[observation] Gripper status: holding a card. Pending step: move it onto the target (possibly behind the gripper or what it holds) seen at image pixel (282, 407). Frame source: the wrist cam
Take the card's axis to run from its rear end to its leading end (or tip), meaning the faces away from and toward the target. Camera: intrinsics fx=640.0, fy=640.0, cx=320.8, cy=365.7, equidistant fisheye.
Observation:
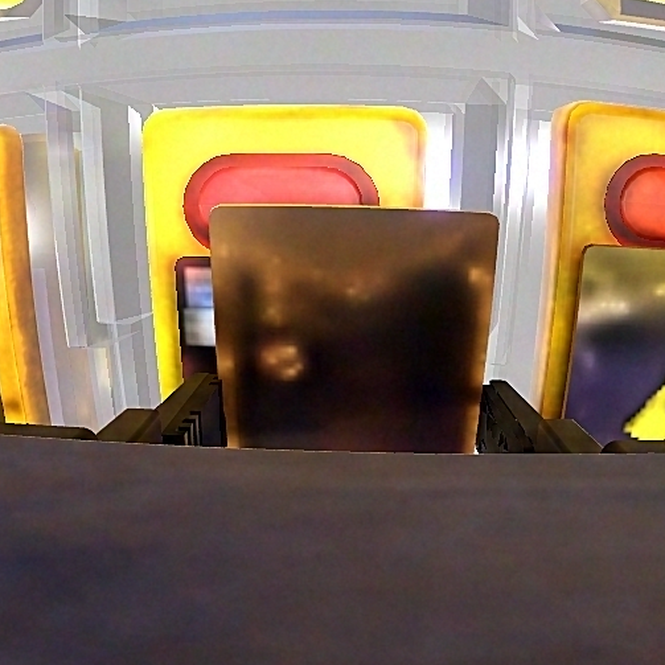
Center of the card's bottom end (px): (349, 411)
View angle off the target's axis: 28°
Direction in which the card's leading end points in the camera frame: [0.07, -0.42, 0.91]
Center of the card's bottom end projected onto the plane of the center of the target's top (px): (350, 400)
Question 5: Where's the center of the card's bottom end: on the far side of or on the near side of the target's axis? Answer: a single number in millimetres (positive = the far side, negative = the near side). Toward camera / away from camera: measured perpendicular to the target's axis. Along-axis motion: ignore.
-5.3
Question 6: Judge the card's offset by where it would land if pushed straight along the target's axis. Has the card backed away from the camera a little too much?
No
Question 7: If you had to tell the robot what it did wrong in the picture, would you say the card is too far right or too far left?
I'd say it's too far right.
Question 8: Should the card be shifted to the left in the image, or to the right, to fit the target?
It should be shifted to the left.
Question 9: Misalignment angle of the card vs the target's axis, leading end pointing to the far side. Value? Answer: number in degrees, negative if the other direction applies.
-1
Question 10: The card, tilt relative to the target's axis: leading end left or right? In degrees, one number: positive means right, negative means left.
-1
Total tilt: 2°
